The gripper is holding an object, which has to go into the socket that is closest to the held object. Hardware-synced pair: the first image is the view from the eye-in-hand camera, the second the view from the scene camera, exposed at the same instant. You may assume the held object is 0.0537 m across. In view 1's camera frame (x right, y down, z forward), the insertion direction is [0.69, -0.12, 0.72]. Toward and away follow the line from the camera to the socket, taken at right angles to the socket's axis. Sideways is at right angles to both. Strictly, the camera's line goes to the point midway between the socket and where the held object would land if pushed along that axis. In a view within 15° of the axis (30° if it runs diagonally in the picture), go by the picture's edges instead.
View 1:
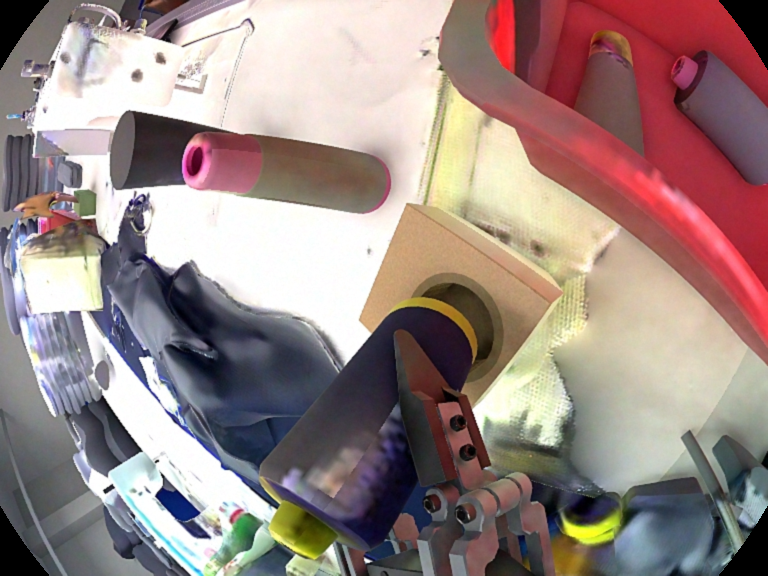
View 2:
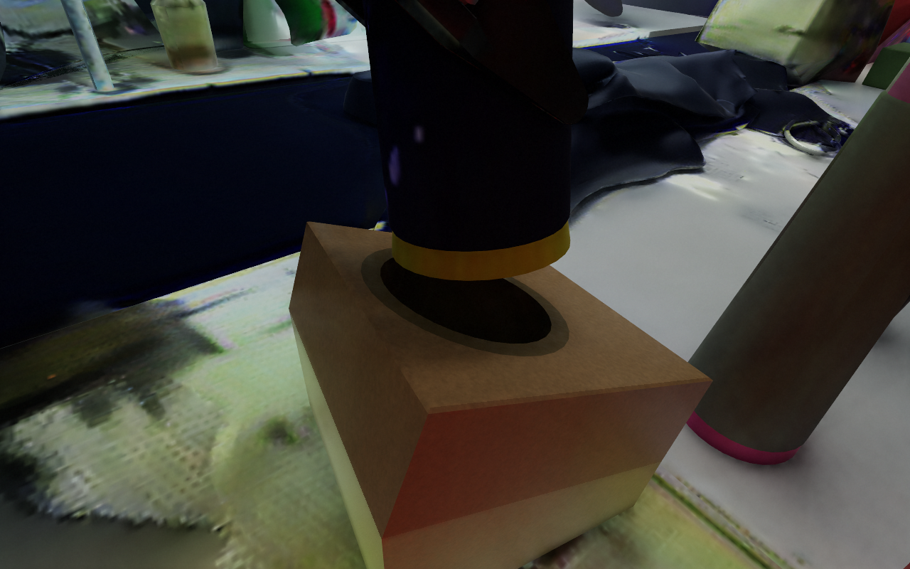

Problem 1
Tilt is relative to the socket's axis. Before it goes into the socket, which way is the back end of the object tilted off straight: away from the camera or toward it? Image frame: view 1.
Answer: The back end is tilted 4.6° toward the camera.
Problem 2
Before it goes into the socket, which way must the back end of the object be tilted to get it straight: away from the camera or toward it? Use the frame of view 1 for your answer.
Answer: The back end must be tilted 4.6° away from the camera.
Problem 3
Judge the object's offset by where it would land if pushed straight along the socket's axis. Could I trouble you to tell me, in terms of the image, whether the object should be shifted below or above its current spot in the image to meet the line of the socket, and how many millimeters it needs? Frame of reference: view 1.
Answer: Above, 0.9 mm
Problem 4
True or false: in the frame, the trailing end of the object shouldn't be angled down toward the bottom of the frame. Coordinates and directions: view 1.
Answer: True
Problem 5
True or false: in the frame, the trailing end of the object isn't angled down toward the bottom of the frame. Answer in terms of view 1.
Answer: False
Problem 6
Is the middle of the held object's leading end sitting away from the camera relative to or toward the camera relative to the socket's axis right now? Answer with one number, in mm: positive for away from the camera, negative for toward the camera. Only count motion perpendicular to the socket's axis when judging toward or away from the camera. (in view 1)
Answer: 5.4
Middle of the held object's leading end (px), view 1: (429, 341)
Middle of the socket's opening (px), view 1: (450, 329)
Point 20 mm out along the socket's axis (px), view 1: (430, 338)
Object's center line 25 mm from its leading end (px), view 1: (411, 369)
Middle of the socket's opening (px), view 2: (467, 293)
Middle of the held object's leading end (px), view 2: (479, 241)
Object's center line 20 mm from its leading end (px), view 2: (476, 176)
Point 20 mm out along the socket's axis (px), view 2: (489, 233)
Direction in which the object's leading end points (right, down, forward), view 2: [0.07, 0.89, 0.45]
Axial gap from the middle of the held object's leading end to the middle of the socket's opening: 15.2 mm
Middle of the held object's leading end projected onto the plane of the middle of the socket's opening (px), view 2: (464, 285)
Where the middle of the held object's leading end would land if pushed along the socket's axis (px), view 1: (444, 334)
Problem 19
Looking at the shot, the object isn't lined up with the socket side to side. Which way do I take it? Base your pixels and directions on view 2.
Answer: Right
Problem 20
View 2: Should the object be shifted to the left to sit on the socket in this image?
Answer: No
